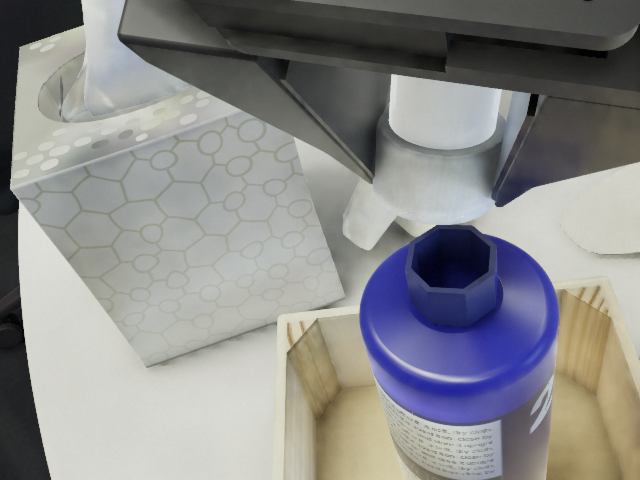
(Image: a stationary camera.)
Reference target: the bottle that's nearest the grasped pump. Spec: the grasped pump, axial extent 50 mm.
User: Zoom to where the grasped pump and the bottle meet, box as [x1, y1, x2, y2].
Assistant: [290, 20, 640, 370]
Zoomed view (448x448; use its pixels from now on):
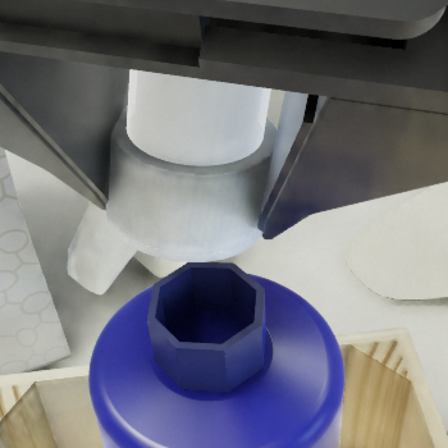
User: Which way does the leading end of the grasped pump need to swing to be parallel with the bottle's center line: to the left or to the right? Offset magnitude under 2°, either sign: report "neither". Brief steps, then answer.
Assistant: Leading end at (185, 213)
20 mm back along its center line: (196, 112)
If it were straight, that would be at (175, 124)
The difference has a component of 22.3 px to the right
At about 6.36 px/mm, that's 22.3 / 6.36 = 3.5 mm
Its upper end leans asin(3.5 / 20) = 10° that way, so its leading end points to the left
Answer: right
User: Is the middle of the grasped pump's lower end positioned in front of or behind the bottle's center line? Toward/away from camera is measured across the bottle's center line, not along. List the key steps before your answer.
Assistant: Leading end at (185, 213), bottle at (205, 304)
Gap along the axis ≈ 17.1 mm
Pushed straight on, it lands at (192, 278)
Its miss has a component of 27.1 px away from the viewer
Scale that way ≈ 4.07 px/mm
Offset = 27.1 / 4.07 = 6.7 mm
Answer: behind
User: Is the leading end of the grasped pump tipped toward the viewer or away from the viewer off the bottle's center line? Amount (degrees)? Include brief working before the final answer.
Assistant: If it were straight, the grasped pump would be seen about 46° from end-on
It's seen about 55° from end-on
Its upper end leans 55 - 46 = 9° away from the viewer, so its leading end points toward the viewer
Answer: toward, 9°
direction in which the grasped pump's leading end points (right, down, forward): [0.02, 0.77, 0.64]
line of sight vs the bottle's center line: 40°
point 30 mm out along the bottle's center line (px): (193, 184)
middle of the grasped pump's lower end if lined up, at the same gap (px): (199, 239)
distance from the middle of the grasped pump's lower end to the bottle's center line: 6.9 mm
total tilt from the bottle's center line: 13°
